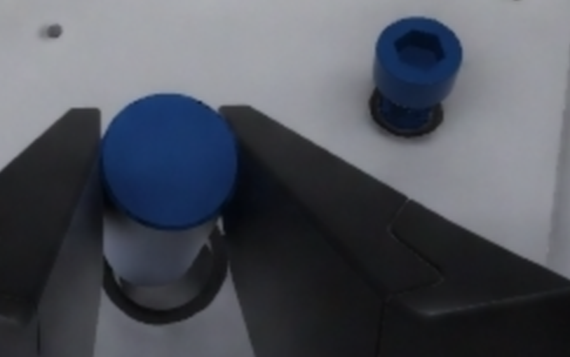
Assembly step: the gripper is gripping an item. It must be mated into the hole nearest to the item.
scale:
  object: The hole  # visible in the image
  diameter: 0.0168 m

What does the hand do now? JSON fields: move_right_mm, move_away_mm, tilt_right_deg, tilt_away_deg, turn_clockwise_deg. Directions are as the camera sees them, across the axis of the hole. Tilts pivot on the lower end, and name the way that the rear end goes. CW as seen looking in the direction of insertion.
{"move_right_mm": 0.8, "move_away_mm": -2.9, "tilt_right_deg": -6, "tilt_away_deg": 14, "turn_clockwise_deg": 0}
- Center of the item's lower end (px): (149, 238)
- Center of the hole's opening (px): (162, 258)
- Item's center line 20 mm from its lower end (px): (155, 213)
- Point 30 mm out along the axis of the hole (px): (134, 183)
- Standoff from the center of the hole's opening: 3 mm
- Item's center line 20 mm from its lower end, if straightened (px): (130, 189)
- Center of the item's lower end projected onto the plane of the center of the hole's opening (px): (151, 244)
